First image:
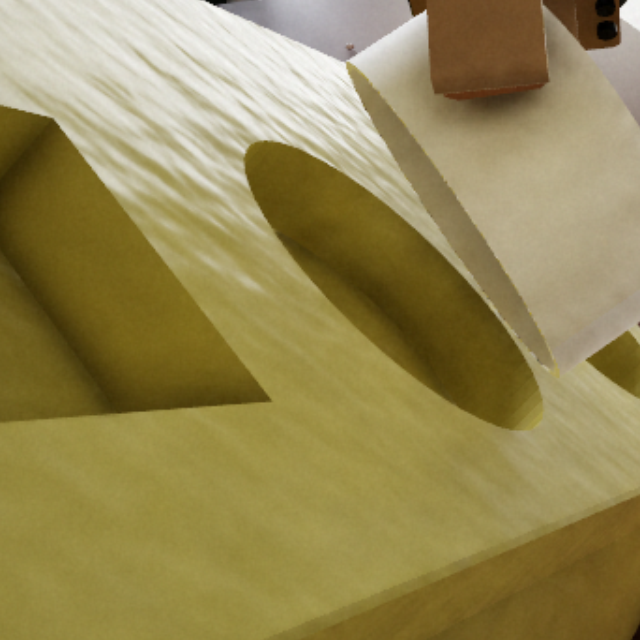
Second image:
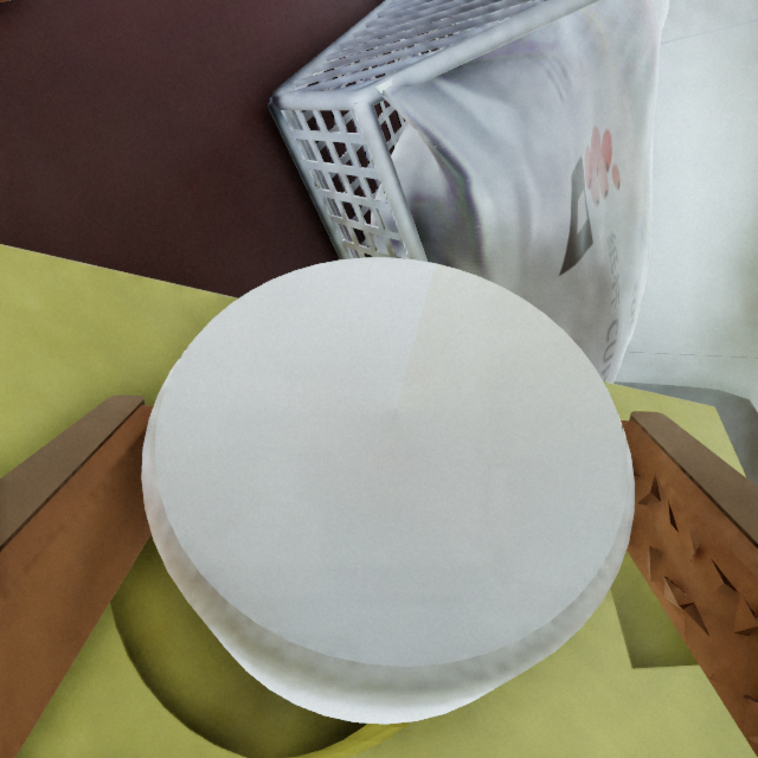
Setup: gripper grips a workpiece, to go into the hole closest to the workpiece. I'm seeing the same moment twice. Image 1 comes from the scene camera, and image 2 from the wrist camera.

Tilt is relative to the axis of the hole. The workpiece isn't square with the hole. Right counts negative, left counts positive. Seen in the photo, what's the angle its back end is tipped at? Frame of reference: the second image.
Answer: 21°

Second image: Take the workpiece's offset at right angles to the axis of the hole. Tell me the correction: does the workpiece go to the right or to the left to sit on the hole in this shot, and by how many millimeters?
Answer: To the left, 4.9 millimeters

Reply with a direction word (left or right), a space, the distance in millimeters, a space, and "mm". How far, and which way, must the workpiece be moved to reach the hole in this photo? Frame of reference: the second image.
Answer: left 4.9 mm

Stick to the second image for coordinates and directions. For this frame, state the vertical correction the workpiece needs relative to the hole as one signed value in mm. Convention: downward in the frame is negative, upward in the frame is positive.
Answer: -1.5 mm

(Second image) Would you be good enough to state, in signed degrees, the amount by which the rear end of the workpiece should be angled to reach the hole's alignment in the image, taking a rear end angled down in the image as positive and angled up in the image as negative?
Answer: +4°

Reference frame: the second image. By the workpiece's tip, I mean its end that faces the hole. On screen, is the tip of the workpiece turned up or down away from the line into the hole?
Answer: down

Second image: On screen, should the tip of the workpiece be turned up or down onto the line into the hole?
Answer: up
